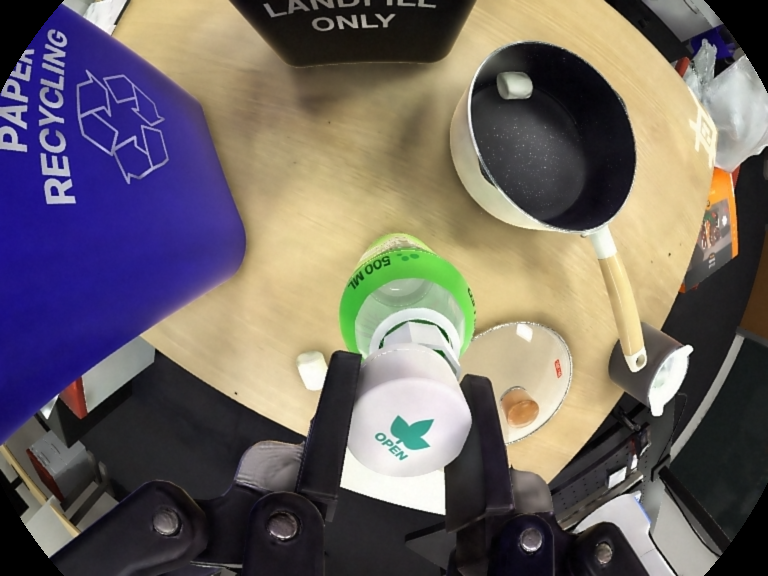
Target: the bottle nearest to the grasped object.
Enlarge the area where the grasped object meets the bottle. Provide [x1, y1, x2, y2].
[320, 260, 510, 450]
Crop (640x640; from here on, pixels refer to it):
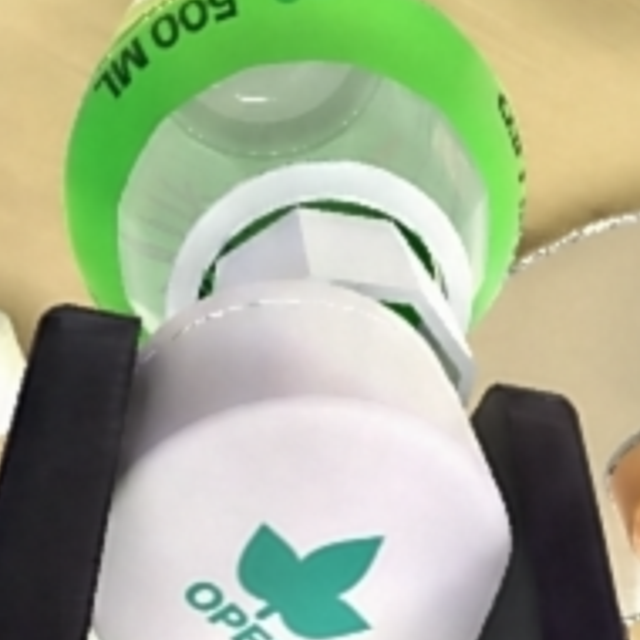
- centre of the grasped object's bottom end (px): (281,441)
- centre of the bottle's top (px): (339,402)
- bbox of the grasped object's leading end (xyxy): [106, 279, 452, 579]
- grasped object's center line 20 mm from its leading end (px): (299,583)
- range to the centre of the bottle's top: 8.8 cm
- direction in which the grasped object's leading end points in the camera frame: [0.00, -0.17, 0.99]
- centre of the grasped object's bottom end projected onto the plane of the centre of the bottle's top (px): (279,423)
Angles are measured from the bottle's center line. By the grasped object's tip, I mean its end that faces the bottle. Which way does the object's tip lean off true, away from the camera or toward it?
Away
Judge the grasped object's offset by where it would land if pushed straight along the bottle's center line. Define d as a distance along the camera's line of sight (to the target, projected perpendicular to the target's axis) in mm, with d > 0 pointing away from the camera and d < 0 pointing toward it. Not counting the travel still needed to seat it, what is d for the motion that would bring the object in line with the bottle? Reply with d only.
-1
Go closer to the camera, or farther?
Closer.
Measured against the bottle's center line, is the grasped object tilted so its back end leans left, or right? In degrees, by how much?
right, 1°
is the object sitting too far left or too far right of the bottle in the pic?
too far left
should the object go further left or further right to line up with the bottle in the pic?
further right
